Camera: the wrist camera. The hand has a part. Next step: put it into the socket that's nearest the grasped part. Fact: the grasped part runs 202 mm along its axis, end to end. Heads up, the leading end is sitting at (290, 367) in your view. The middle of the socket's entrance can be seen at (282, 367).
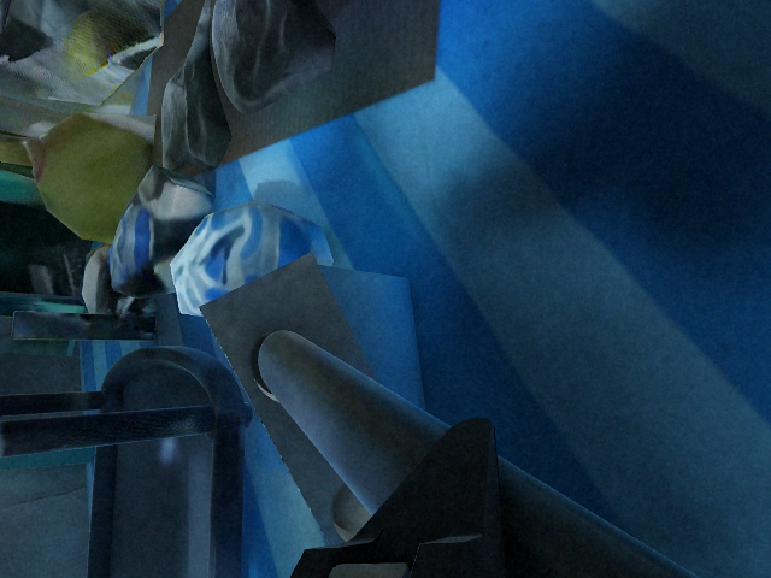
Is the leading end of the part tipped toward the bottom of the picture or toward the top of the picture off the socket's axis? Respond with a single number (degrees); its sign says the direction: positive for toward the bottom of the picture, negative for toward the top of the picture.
-7

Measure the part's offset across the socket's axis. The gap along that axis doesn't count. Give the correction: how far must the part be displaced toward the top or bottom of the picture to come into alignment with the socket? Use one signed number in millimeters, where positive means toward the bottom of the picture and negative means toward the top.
+2 mm

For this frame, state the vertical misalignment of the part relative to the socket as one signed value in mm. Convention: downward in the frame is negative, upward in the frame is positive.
+2 mm

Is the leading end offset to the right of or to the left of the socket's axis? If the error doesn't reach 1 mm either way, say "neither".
Right

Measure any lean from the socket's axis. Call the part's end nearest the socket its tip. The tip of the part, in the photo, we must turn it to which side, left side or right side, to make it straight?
right

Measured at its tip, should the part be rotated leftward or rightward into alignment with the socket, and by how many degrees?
Rightward, 7°

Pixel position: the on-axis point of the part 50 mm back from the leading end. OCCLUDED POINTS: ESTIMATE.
(329, 401)

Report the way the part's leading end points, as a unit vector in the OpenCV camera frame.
[-0.42, -0.07, 0.90]

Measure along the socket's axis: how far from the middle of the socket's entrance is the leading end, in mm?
Can't tell exactly when looking along the axis: roughly 3 to 27 mm. A look from the side would help.

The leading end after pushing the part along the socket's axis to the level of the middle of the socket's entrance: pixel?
(286, 363)

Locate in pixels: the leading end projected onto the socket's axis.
(286, 372)
